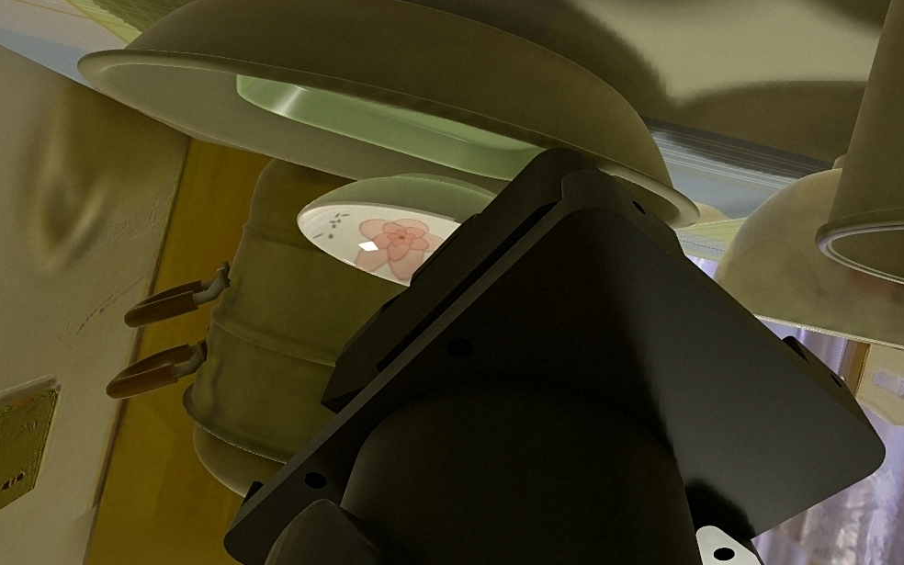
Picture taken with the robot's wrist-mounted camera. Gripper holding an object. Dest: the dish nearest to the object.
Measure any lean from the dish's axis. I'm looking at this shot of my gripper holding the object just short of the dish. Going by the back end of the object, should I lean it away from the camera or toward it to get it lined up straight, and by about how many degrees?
Away from the camera, 16.0°
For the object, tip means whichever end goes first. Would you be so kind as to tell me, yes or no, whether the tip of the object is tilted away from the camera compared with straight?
Yes
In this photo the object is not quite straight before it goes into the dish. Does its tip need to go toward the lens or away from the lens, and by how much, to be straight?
Toward the lens, 16.0°
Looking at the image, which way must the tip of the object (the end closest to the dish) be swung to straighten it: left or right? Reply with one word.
left
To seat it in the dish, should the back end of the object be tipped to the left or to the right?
right
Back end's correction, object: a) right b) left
a
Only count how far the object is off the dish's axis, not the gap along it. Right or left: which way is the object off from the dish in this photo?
It's off to the right.
